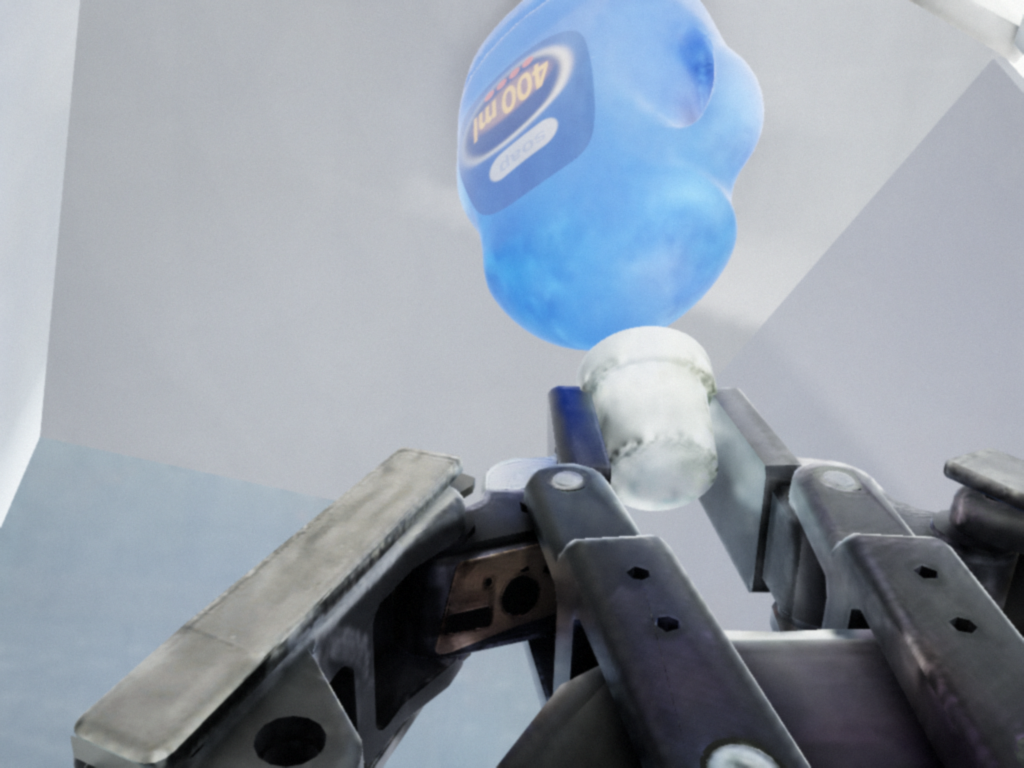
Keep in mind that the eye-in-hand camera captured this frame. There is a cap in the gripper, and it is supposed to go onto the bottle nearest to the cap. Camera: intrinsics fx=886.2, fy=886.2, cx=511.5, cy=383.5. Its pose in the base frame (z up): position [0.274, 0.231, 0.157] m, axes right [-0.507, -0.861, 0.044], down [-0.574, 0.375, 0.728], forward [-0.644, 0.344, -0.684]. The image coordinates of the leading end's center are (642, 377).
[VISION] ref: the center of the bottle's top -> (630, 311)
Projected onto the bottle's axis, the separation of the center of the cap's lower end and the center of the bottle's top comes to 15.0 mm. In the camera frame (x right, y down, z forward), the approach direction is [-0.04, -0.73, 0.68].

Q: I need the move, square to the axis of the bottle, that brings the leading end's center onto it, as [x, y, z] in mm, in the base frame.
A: [3.1, -1.0, 0.0]
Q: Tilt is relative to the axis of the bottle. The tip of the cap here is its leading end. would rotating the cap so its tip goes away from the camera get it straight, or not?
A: no
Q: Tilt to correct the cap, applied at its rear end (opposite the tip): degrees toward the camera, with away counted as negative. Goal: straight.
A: -4.4°
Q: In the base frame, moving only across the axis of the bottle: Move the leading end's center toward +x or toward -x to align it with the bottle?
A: +x
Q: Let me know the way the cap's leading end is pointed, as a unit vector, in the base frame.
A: [-0.08, 0.01, -1.00]
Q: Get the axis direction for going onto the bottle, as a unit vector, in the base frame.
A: [0.00, 0.00, -1.00]
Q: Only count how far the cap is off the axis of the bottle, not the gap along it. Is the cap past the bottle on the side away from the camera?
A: Yes
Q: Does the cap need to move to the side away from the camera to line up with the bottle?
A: No
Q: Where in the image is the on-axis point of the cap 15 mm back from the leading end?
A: (653, 434)
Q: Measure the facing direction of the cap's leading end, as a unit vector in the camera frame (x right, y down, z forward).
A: [-0.02, -0.68, 0.74]
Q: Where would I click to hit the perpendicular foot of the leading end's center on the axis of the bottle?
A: (641, 365)
